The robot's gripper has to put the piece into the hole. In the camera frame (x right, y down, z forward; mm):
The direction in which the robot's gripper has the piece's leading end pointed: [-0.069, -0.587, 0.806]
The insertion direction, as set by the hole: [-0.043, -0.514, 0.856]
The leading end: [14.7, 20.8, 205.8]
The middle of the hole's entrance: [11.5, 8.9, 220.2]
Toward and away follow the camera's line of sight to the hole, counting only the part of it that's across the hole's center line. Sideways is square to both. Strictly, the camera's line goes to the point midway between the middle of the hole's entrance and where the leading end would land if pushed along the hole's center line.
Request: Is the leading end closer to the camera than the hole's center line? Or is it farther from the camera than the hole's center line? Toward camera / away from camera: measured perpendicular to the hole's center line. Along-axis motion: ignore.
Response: farther
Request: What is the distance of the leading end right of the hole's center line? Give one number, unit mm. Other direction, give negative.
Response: 1.9
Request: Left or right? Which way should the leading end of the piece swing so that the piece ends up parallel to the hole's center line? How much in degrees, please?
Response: 1 degree right
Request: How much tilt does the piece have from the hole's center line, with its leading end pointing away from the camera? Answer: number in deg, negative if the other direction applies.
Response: -5
